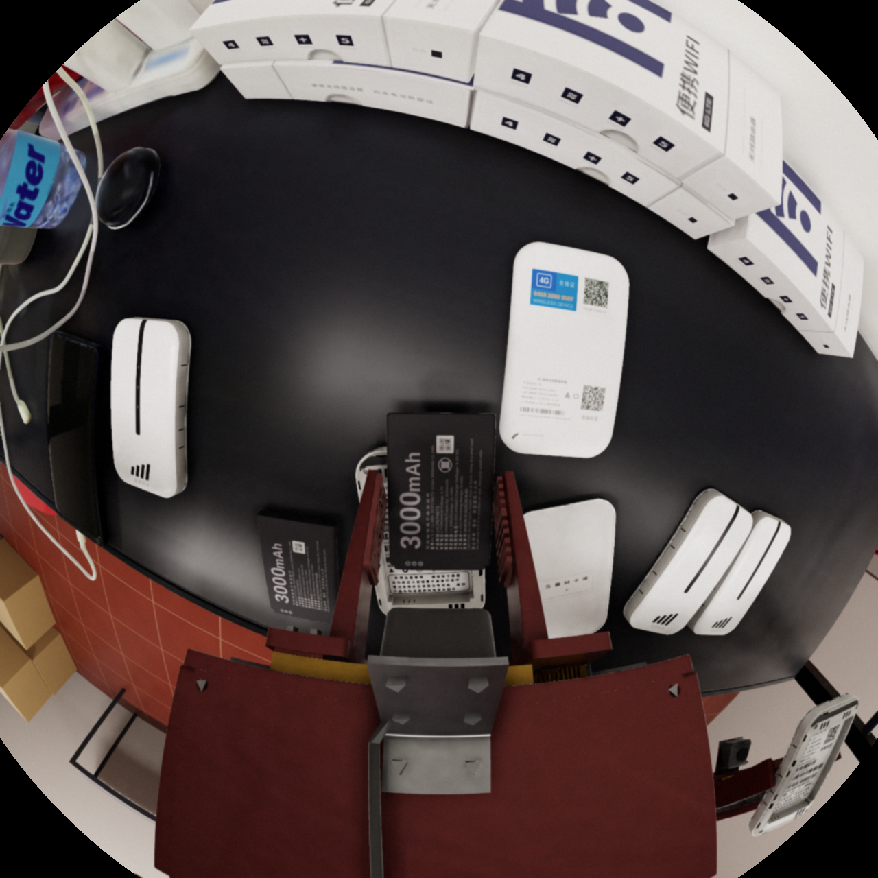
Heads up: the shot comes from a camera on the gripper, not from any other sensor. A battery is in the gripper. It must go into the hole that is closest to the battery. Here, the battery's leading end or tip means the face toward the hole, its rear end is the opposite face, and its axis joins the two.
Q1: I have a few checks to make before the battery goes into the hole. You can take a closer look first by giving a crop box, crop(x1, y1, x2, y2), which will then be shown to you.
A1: crop(270, 310, 660, 700)
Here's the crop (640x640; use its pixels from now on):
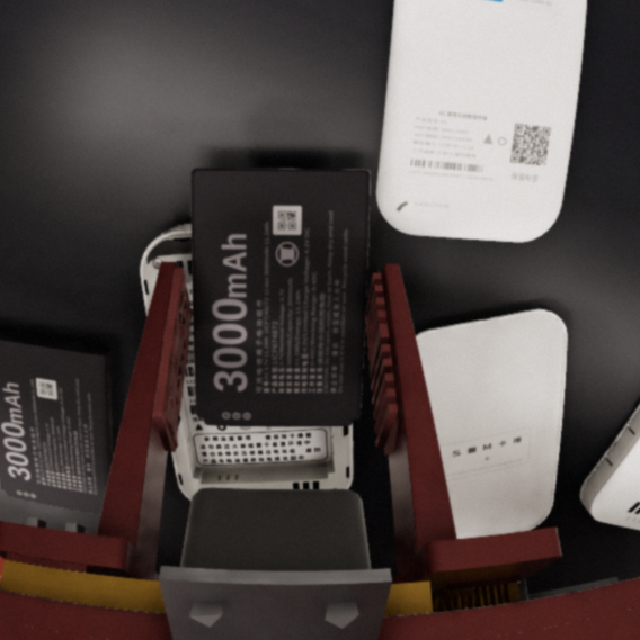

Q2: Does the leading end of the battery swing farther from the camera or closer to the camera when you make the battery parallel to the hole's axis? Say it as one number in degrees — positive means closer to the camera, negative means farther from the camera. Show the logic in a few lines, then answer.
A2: If it were straight, the battery would be seen about 23° from end-on
It's seen about 16° from end-on
Its rear end leans 23 - 16 = 7° closer to the camera, so its leading end points farther from the camera
Final answer: +7

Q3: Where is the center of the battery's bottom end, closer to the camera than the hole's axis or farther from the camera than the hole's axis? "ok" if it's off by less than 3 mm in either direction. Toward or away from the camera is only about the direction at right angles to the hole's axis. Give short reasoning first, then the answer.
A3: Leading end at (279, 300), hole at (253, 389)
Gap along the axis ≈ 5.5 mm
Pushed straight in, it lands at (279, 292)
Its miss has a component of 98.3 px closer to the camera
Scale that way ≈ 2.9 px/mm
Offset = 98.3 / 2.9 = 33.9 mm
Final answer: closer

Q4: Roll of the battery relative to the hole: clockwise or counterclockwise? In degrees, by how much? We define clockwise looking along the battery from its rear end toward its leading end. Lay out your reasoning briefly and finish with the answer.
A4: Across its leading end, its midline runs from (195, 298) to (363, 300)
Matched to the hole, that would run from (195, 305) to (363, 293)
So it's rolled about 5° clockwise
Final answer: 5° clockwise

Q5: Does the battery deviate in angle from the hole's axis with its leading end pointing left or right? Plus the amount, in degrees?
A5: 0°
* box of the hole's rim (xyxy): [158, 270, 335, 483]
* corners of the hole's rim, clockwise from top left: (158, 281), (327, 270), (335, 477), (192, 483)
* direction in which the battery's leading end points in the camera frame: [0.00, -0.12, 0.99]
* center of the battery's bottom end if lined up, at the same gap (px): (252, 399)
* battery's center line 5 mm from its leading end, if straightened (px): (279, 307)
